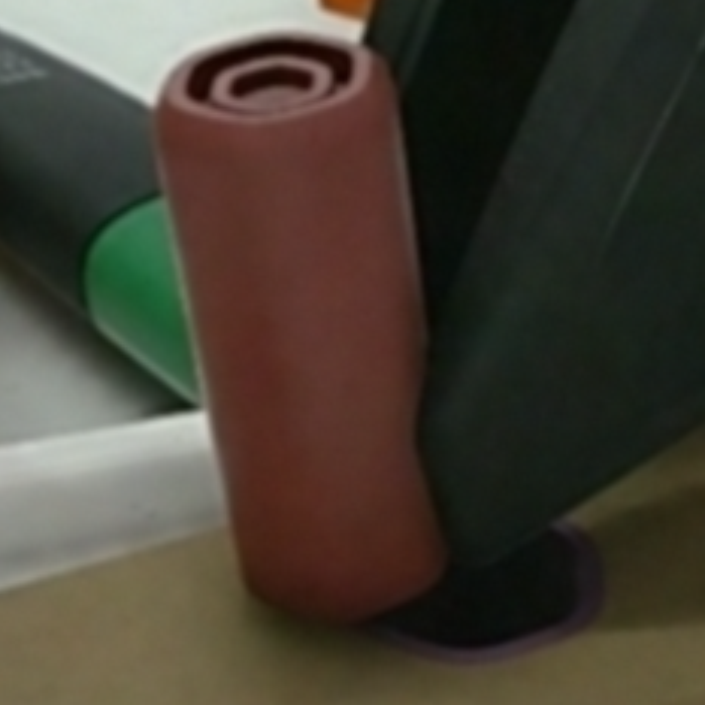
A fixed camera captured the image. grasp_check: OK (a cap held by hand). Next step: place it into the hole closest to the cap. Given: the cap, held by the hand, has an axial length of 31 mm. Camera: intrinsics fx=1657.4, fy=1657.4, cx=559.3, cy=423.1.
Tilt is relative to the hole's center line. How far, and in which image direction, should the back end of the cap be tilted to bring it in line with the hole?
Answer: 6° to the right

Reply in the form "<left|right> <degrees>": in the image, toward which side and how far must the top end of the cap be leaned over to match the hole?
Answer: right 6

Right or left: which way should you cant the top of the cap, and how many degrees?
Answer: Right, 6 degrees

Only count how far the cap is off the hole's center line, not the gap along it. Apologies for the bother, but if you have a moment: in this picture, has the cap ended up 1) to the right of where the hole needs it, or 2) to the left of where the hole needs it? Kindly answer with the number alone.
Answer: 2

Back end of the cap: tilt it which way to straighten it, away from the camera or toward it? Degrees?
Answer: Away from the camera, 5°

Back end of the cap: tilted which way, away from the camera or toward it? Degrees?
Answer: Toward the camera, 5°
